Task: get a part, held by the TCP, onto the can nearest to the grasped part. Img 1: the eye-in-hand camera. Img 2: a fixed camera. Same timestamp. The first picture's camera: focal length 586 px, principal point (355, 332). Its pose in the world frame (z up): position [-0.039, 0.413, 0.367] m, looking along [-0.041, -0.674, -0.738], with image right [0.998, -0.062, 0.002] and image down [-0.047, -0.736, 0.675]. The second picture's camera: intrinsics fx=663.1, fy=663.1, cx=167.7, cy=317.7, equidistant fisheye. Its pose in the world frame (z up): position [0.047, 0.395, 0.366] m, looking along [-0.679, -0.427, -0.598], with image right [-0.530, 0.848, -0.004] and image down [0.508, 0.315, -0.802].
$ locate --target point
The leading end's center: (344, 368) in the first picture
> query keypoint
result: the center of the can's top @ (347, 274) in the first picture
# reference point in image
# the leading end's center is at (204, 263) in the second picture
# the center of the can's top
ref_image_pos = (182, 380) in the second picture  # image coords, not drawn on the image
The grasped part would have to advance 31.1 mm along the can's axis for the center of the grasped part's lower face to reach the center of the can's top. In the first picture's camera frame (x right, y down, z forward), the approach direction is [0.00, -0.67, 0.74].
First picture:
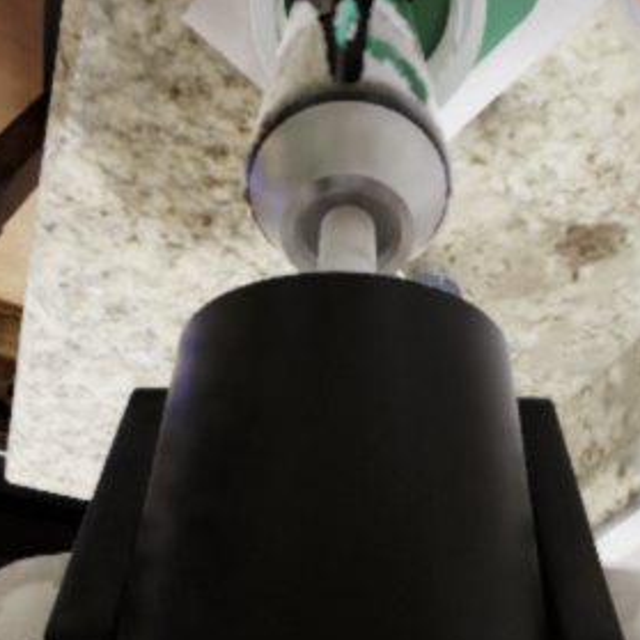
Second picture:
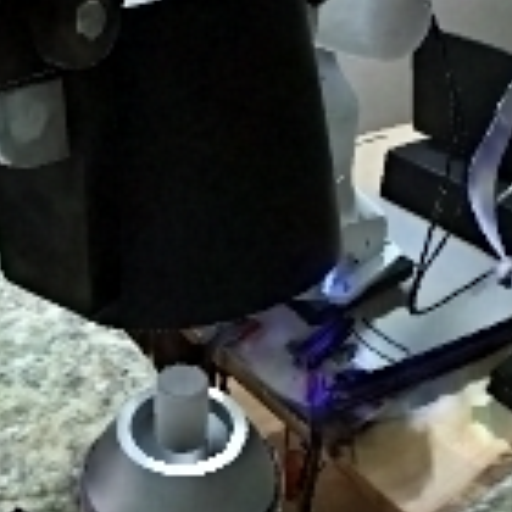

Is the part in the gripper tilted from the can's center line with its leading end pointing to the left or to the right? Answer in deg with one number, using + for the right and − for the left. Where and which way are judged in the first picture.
1
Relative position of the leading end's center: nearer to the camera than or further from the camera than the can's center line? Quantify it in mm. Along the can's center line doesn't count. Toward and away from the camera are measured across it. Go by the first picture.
nearer, 4.5 mm
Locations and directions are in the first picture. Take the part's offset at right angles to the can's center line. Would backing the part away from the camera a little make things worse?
No
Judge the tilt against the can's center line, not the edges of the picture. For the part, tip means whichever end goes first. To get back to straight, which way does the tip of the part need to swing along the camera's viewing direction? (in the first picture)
Away from the camera
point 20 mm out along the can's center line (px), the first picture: (346, 341)
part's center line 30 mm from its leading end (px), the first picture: (337, 568)
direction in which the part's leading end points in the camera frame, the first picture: [0.02, -0.85, 0.53]
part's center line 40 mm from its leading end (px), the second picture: (157, 47)
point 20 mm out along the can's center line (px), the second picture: (183, 304)
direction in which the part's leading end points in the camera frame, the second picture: [0.21, 0.88, 0.43]
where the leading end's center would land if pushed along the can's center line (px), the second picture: (200, 388)
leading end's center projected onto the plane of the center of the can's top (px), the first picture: (346, 255)
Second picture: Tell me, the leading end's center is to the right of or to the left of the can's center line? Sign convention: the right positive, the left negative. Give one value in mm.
3.8
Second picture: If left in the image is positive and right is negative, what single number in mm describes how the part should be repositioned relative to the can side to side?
+3.8 mm
